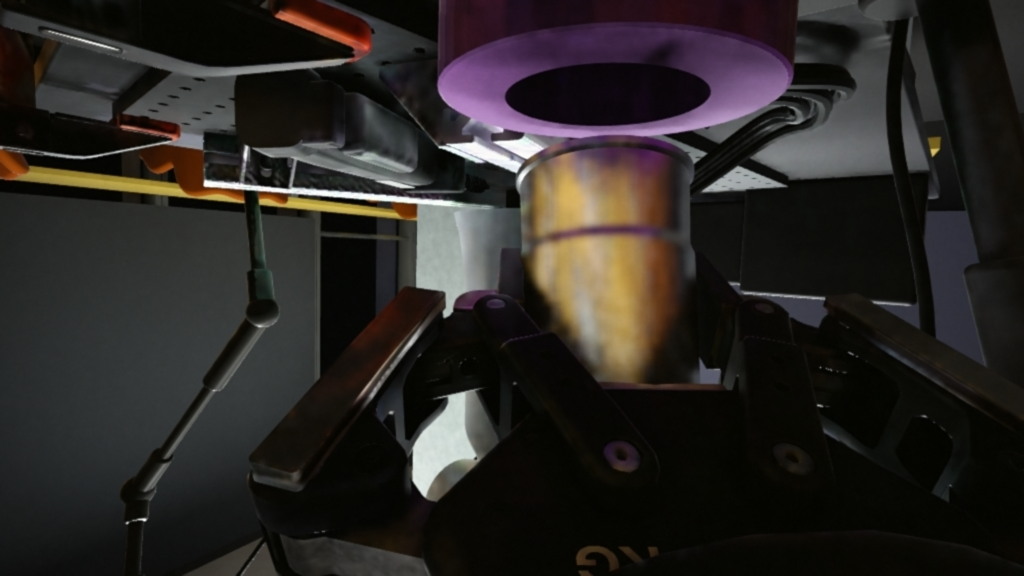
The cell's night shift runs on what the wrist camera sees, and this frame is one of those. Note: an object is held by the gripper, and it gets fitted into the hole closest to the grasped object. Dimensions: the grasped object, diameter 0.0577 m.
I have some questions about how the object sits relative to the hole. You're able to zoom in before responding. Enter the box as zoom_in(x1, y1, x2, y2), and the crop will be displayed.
zoom_in(410, 0, 940, 530)
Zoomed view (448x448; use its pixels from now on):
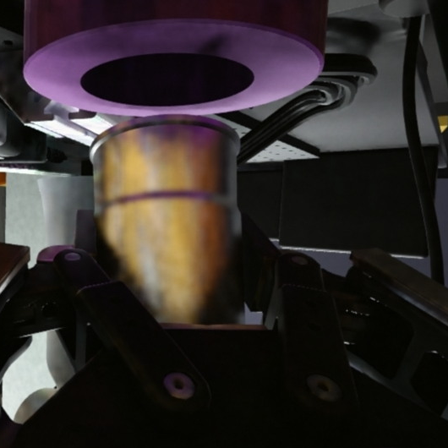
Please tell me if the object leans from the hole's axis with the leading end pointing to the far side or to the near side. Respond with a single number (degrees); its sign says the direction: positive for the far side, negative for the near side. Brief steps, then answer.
If it were straight, the object would be seen about 82° from end-on
It's seen about 65° from end-on
Its tail end leans 82 - 65 = 17° to the near side, so its leading end points to the far side
Answer: 17
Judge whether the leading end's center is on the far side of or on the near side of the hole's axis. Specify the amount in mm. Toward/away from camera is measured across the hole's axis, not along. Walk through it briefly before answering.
Leading end at (162, 151), hole at (164, 85)
Gap along the axis ≈ 20.3 mm
Pushed straight in, it lands at (164, 99)
Its miss has a component of 14.2 px to the far side
Scale that way ≈ 0.78 px/mm
Offset = 14.2 / 0.78 = 18.2 mm
Answer: 18.2 mm to the far side
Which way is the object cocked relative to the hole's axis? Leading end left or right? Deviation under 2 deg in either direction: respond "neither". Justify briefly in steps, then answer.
Leading end at (162, 151)
50 mm back along its center line: (165, 277)
If it were straight, that would be at (156, 277)
The difference has a component of 8.0 px right
At about 2.63 px/mm, that's 8.0 / 2.63 = 3.0 mm
Its tail end leans asin(3.0 / 50) = 3° that way, so its leading end points left
Answer: left
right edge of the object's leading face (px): (238, 147)
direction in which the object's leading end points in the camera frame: [0.02, -0.98, 0.22]
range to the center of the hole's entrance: 15.9 cm
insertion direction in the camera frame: [0.03, -1.00, -0.07]
